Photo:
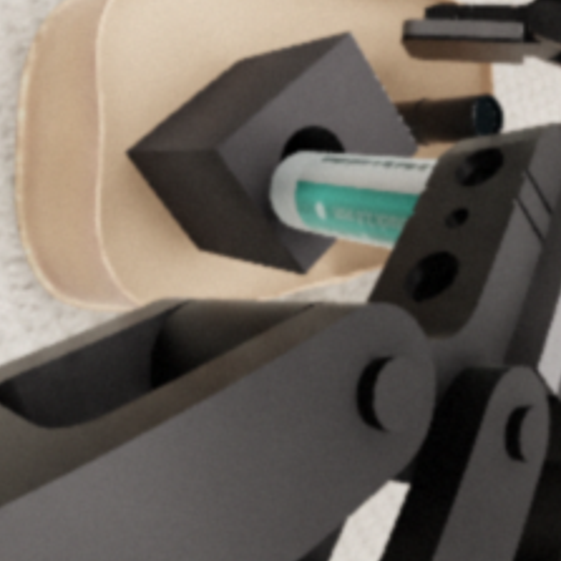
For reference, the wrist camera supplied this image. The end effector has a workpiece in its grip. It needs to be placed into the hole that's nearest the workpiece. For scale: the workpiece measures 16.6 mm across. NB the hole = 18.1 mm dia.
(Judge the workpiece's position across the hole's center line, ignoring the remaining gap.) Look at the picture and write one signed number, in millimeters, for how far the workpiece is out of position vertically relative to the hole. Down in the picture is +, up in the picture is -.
+5.1 mm

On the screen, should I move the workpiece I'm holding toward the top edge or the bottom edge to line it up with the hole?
top

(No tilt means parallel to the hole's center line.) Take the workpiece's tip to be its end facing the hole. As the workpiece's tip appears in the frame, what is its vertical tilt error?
Tip tilted up

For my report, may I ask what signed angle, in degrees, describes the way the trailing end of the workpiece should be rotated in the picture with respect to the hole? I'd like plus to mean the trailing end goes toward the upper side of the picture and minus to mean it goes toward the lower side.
+3°

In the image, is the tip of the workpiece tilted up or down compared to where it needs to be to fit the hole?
up

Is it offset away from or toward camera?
Toward
